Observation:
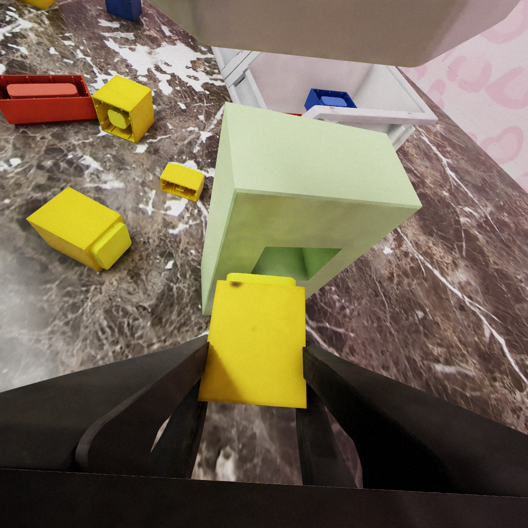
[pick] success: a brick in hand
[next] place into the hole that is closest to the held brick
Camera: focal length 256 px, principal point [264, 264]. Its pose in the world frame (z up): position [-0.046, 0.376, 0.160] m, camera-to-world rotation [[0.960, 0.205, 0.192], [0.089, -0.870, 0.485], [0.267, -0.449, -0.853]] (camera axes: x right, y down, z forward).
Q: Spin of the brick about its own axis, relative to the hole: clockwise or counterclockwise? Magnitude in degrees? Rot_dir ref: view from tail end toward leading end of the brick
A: counterclockwise, 13°

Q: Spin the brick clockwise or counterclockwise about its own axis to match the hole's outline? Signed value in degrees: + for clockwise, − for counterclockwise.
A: 13

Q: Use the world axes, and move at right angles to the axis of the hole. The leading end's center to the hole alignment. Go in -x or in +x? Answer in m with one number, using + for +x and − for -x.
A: 0.0185

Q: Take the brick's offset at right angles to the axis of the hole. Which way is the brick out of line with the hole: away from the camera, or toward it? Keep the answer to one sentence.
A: It is out of line toward the camera.

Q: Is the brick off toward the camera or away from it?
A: toward

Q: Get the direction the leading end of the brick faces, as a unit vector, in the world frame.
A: [-0.03, 1.00, 0.01]

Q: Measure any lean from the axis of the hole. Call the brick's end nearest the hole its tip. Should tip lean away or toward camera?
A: toward

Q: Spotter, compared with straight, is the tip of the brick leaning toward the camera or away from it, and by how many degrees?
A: Away from the camera, 4°

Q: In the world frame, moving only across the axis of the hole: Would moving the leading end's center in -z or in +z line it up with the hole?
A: -z

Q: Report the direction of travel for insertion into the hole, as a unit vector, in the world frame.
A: [-0.23, 0.97, 0.00]

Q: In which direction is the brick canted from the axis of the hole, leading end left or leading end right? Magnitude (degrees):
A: right, 11°

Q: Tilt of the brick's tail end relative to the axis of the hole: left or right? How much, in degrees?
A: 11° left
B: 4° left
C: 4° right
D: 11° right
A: A

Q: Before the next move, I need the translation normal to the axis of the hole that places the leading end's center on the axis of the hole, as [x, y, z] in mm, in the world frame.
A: [18.5, 4.3, -6.9]

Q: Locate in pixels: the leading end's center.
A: [260, 288]

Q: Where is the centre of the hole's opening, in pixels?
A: [290, 266]

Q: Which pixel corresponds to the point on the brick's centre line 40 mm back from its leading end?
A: [252, 394]

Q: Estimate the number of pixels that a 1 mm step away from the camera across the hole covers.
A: 0.8

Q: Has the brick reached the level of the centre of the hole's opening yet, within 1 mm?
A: no

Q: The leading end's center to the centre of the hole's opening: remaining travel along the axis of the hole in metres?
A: 0.0135 m

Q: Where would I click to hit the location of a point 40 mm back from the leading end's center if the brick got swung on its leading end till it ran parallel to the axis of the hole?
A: [274, 393]

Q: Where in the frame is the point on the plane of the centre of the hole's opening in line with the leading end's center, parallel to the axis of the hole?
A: [256, 259]

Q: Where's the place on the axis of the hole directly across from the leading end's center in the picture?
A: [295, 292]
